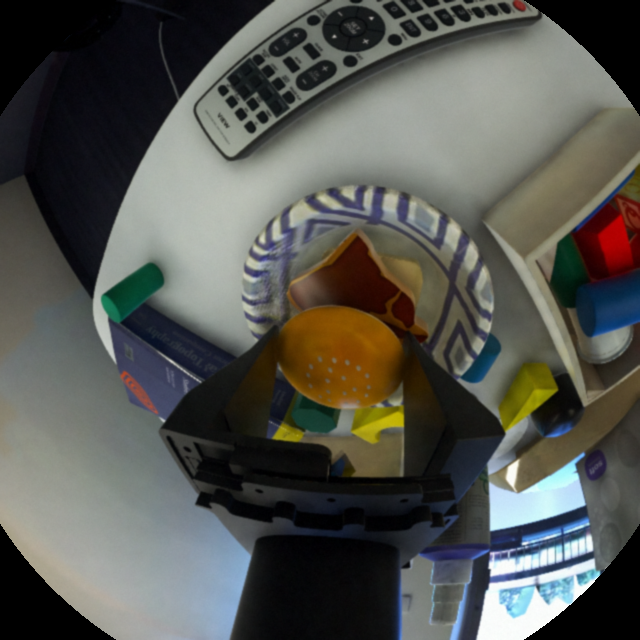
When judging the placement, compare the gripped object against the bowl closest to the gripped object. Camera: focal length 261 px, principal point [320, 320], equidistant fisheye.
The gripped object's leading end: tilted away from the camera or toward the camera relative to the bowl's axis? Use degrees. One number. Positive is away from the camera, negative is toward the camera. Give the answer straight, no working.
-1
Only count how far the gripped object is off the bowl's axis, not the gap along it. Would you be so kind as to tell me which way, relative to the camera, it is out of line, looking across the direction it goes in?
Away from the camera
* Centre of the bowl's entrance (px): [360, 327]
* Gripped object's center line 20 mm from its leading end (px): [333, 382]
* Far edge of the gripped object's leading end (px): [331, 392]
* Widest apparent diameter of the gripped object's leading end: 123 px
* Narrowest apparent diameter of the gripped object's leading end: 88 px
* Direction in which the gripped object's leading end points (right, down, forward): [0.24, -0.59, 0.77]
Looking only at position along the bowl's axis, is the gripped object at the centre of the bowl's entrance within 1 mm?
No
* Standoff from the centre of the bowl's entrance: 9.6 mm
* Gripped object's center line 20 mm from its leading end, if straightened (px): [332, 382]
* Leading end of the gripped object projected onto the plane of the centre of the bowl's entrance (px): [343, 345]
